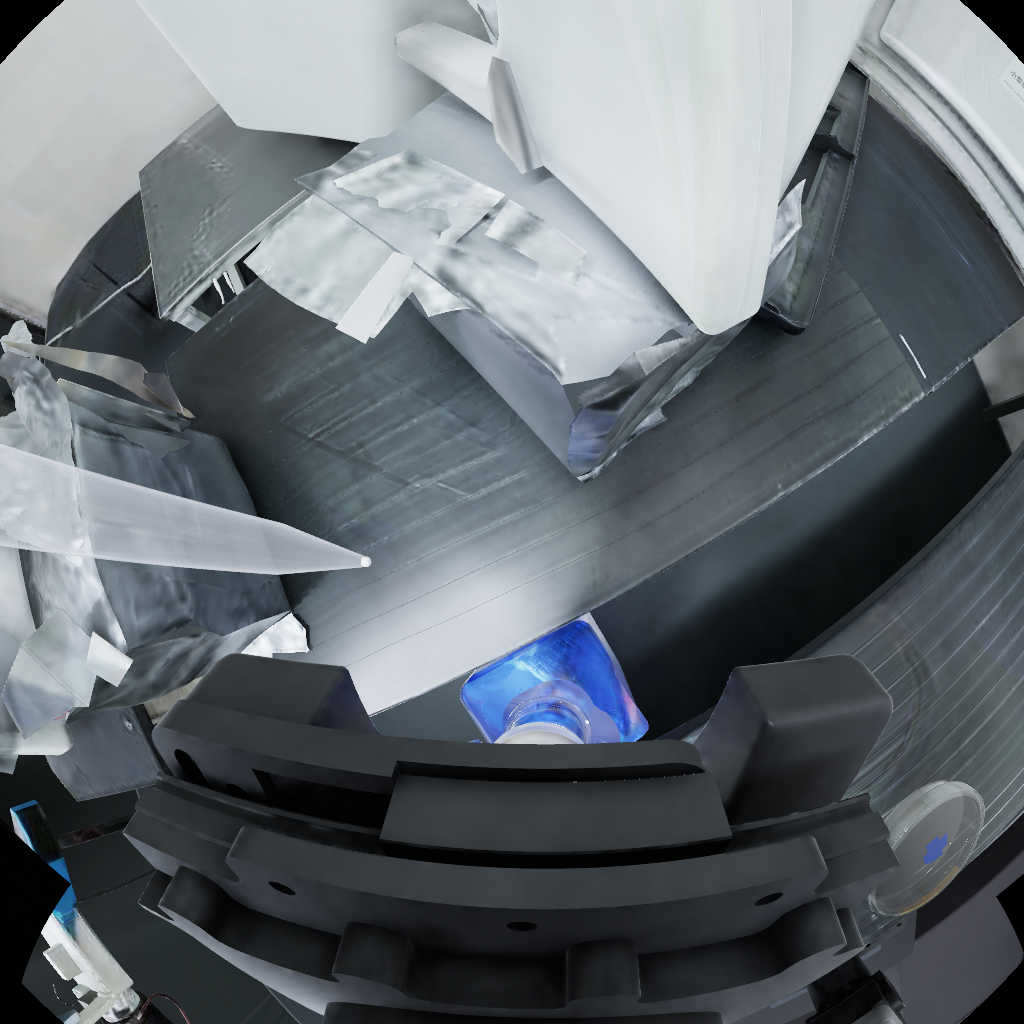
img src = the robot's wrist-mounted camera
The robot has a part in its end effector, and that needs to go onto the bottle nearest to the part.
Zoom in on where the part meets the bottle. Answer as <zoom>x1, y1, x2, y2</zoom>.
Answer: <zoom>430, 700, 600, 870</zoom>
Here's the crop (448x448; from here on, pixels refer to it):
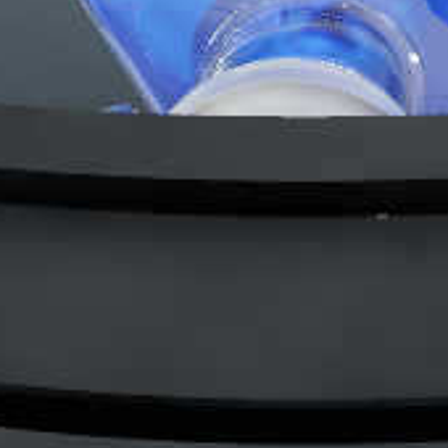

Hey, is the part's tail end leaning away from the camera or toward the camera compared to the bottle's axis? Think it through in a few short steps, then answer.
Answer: If it were straight, the part would be seen about 28° from end-on
It's seen about 11° from end-on
Its tail end leans 28 - 11 = 17° toward the camera, so its leading end points away from the camera
Answer: Toward

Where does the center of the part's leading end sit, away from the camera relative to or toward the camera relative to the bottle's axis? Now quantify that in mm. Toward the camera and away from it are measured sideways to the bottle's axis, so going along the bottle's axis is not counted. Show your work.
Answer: Leading end at [286, 198], bottle at [294, 154]
Gap along the axis ≈ 14.3 mm
Pushed straight on, it lands at [293, 155]
Its miss has a component of 1.2 px away from the camera
Scale that way ≈ 5.84 px/mm
Offset = 1.2 / 5.84 = 0.2 mm
Answer: Away, 0.2 mm
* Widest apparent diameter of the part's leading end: 295 px
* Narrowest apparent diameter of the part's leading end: 273 px
